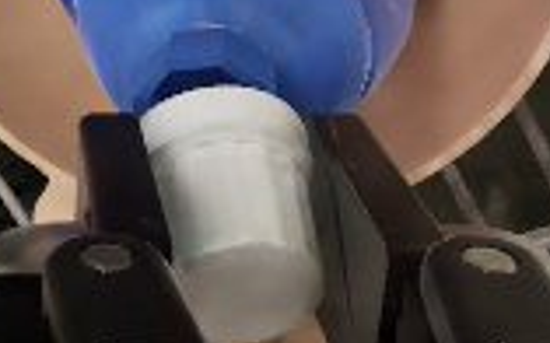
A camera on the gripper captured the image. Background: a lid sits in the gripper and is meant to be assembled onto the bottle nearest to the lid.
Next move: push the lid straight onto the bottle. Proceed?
Not yet. Tilt the lid's back end 16 degrees left and 13 degrees to the near side, pivoting on its leading end. Shift the lid 2 mm left. Then push it straight on.

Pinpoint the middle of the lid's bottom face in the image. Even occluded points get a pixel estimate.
(211, 153)

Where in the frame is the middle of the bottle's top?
(204, 119)

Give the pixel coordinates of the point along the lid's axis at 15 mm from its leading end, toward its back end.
(230, 243)

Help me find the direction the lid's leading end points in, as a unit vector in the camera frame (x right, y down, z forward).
[-0.04, -0.68, 0.73]

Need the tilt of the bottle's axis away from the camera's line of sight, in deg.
31

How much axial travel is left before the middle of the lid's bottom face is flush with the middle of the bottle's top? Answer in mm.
8 mm

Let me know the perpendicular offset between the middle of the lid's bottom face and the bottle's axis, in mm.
2
